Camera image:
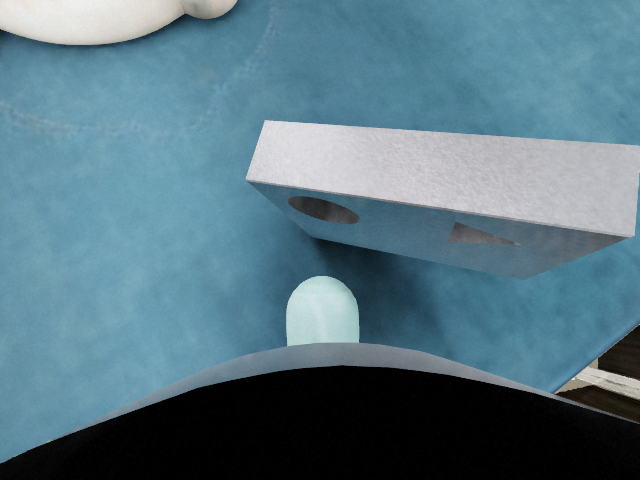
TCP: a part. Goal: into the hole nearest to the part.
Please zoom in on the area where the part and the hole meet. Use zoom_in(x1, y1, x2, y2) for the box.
zoom_in(230, 160, 450, 380)
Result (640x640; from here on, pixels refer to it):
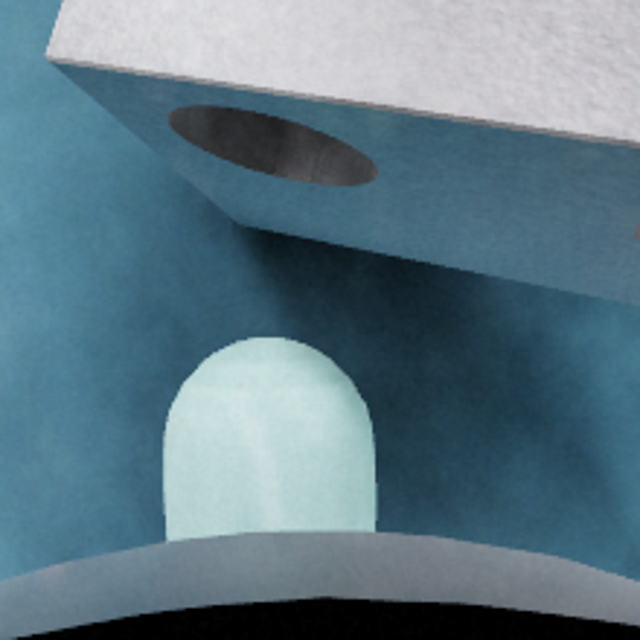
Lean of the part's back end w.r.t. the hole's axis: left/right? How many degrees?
Right, 16 degrees
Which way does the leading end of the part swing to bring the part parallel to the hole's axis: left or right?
Right
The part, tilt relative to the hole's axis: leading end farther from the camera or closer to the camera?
Closer
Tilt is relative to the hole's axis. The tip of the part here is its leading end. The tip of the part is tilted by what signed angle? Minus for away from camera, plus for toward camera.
+6°
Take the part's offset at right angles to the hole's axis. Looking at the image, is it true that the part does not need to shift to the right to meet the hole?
Yes
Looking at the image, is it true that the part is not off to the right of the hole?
No
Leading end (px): (266, 337)
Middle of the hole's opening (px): (272, 148)
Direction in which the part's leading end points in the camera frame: [-0.02, -1.00, 0.08]
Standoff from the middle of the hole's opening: 28.7 mm
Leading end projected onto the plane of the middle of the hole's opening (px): (312, 163)
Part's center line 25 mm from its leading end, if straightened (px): (222, 499)
